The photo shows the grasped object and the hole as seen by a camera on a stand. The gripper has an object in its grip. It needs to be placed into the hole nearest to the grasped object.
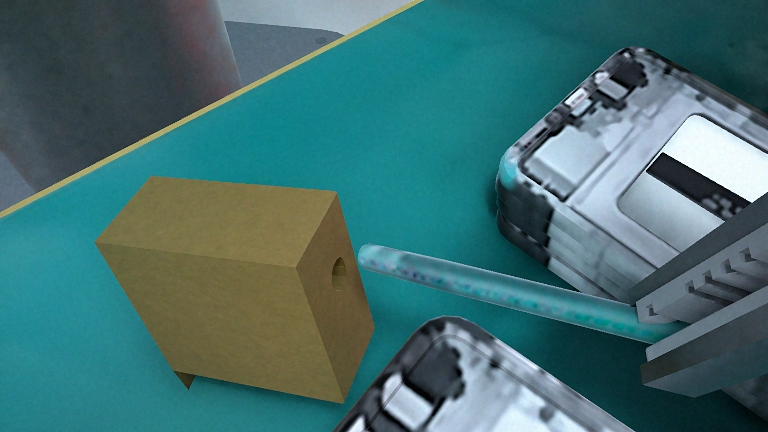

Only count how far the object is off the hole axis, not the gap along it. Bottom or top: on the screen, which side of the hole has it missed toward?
top
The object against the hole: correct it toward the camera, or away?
away
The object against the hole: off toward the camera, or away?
toward the camera
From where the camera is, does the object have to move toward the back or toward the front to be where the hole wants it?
back
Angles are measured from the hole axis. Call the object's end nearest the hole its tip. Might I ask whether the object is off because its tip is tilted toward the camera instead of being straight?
Yes
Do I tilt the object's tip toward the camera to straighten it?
No.
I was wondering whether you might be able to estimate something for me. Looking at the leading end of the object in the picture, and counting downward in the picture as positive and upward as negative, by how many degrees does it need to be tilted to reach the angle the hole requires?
+7°
